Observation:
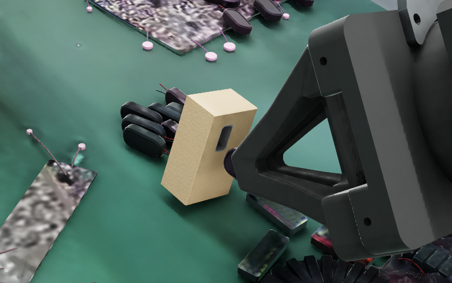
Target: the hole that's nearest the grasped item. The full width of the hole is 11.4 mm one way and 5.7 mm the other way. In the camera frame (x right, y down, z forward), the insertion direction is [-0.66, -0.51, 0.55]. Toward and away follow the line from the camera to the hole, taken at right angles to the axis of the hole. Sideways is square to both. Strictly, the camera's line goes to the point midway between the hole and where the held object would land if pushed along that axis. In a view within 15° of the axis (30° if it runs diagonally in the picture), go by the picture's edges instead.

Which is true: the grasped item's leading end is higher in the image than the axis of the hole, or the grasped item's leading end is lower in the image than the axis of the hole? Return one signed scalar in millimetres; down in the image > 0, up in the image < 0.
4.2
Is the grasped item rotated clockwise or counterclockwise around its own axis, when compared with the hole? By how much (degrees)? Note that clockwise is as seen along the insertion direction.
8 degrees clockwise
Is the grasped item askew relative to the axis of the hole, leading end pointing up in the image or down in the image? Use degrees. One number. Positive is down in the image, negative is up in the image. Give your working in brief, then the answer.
Leading end at (228, 155)
10 mm back along its center line: (245, 168)
If it were straight, that would be at (245, 168)
The difference has a component of 0.1 px up in the image
At about 2.59 px/mm, that's 0.1 / 2.59 = 0.0 mm
Its back end leans asin(0.0 / 10) = 0° that way
=> 0
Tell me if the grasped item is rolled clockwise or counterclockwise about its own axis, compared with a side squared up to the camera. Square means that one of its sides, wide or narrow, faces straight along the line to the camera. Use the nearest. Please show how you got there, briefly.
Across its leading end, its midline runs from (224, 163) to (231, 146)
Square to the camera, that would run from (221, 163) to (234, 147)
So it's rolled about 26° counterclockwise
=> Counterclockwise
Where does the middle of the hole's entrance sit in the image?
(223, 138)
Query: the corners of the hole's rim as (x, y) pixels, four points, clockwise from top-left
(222, 127), (232, 125), (225, 149), (215, 151)
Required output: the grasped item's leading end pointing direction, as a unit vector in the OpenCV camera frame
[-0.66, -0.51, 0.55]
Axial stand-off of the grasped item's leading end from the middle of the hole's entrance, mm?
8.6 mm
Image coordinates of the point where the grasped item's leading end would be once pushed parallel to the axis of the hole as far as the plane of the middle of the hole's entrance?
(213, 143)
